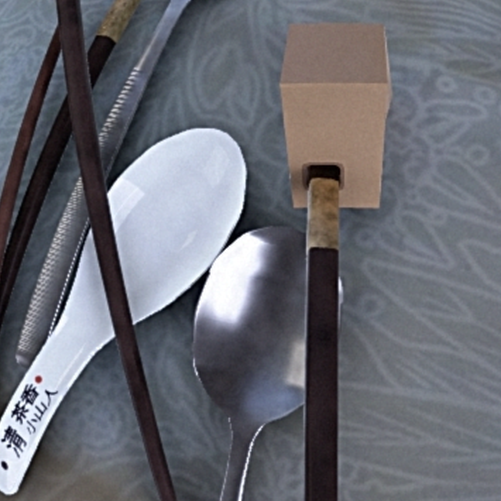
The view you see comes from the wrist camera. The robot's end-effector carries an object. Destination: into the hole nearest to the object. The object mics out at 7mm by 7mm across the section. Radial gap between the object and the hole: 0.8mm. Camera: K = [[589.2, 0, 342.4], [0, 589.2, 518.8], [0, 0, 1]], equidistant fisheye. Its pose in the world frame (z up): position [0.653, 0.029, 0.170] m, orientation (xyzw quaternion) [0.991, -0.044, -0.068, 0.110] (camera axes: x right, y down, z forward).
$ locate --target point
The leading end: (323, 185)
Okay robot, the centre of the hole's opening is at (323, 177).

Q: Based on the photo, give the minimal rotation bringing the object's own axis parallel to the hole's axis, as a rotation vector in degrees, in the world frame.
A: [-4, 0, -1]
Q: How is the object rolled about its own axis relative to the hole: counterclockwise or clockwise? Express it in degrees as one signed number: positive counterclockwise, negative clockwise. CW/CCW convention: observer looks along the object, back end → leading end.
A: -10
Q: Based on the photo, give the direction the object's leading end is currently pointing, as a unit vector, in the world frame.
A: [0.04, 0.92, -0.38]
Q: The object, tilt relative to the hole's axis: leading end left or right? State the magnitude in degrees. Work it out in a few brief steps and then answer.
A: Leading end at (323, 185)
50 mm back along its center line: (321, 367)
If it were straight, that would be at (315, 360)
The difference has a component of 6.0 px right
At about 4.92 px/mm, that's 6.0 / 4.92 = 1.2 mm
Its back end leans asin(1.2 / 50) = 1° that way, so its leading end points left
Final answer: 1° left
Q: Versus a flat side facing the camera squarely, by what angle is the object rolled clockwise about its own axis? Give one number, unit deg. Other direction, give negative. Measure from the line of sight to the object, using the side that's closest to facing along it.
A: +7
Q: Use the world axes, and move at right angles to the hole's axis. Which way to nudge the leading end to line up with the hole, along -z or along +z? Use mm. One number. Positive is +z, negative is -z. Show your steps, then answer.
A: Move right ≈ -0.2 mm, along [0.97, -0.14, -0.17]
Move farther from the camera ≈ -0.3 mm, along [-0.22, -0.42, -0.88]
z: -0.2 × -0.17 + -0.3 × -0.88 = 0.3 mm
Final answer: +0.3
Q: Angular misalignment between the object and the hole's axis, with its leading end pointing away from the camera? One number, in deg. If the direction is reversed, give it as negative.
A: -3
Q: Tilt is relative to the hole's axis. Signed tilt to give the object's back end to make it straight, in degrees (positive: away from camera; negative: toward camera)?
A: -3°
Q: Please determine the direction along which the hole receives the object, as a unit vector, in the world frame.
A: [0.05, 0.90, -0.44]
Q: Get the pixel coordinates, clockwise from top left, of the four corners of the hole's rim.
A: (304, 164), (340, 164), (340, 188), (306, 188)
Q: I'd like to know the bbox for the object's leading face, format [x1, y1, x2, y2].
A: [307, 174, 340, 195]
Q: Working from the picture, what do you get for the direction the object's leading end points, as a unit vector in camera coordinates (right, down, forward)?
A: [0.00, -0.99, 0.16]
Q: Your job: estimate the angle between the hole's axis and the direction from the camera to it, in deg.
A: 44
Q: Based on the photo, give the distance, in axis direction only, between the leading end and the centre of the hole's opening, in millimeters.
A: 2.7
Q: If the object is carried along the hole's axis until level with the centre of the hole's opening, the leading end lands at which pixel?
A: (323, 177)
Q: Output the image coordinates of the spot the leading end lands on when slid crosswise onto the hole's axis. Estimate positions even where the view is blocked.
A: (322, 184)
